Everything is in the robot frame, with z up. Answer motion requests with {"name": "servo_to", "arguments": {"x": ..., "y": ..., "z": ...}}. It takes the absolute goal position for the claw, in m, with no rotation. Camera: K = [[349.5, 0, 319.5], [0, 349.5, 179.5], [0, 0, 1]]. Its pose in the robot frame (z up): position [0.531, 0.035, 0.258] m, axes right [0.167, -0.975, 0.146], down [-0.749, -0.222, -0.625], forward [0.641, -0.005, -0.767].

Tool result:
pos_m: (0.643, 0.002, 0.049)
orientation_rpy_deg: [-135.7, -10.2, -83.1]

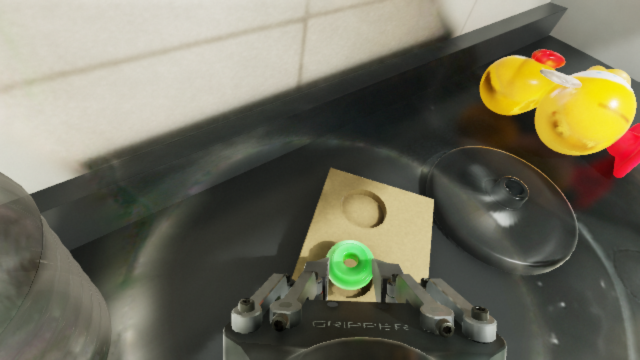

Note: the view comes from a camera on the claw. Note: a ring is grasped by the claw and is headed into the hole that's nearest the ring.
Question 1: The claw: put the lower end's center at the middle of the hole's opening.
{"name": "servo_to", "arguments": {"x": 0.645, "y": 0.000, "z": 0.036}}
